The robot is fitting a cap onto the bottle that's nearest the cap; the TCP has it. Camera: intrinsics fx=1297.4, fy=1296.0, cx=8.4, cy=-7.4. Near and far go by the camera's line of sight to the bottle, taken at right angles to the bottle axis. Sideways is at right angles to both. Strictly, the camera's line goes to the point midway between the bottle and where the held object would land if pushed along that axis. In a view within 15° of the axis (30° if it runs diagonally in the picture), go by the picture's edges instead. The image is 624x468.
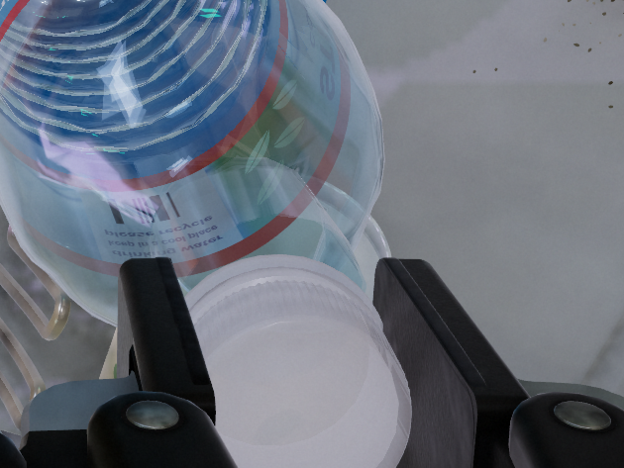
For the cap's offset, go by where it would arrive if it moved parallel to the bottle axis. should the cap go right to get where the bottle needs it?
yes
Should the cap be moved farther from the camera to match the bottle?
No
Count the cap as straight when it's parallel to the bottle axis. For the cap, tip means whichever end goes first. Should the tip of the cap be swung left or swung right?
It should be swung left.
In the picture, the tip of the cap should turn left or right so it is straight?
left
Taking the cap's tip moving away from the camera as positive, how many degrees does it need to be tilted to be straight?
-9°
